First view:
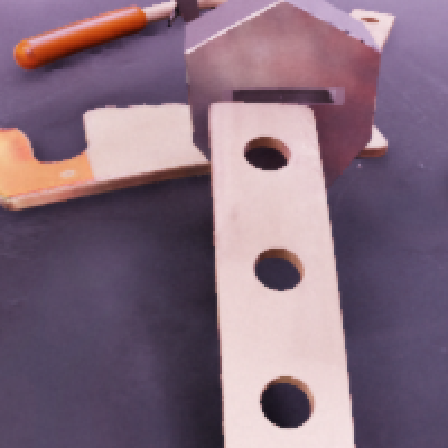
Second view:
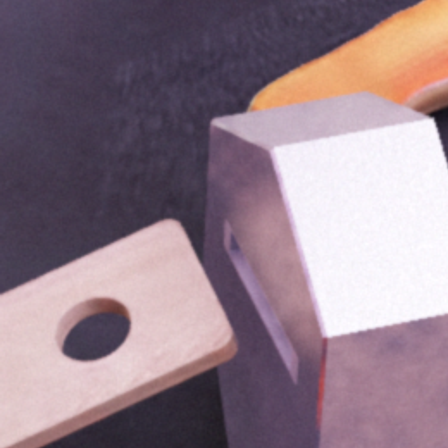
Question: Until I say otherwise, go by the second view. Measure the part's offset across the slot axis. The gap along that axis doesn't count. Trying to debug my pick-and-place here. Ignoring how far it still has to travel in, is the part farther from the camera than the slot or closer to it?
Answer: Farther
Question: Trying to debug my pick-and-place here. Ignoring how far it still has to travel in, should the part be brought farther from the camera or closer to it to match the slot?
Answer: Closer
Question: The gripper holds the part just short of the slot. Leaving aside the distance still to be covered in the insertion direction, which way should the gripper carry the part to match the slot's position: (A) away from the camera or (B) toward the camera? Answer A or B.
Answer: B
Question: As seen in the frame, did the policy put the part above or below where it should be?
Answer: Above
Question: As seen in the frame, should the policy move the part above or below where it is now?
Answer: Below
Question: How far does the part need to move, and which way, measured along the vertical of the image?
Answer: 4.4 mm toward the bottom
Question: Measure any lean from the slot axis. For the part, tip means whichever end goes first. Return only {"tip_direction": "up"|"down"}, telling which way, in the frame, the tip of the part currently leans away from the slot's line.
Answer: {"tip_direction": "up"}
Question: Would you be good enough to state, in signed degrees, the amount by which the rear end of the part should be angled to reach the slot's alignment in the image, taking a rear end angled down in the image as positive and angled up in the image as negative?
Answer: -14°
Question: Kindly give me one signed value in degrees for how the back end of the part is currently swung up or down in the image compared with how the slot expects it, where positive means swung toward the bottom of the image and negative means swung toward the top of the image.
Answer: +14°
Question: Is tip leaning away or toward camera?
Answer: toward
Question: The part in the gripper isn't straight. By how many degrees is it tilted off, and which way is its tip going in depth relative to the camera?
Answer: 14°, tip toward the camera
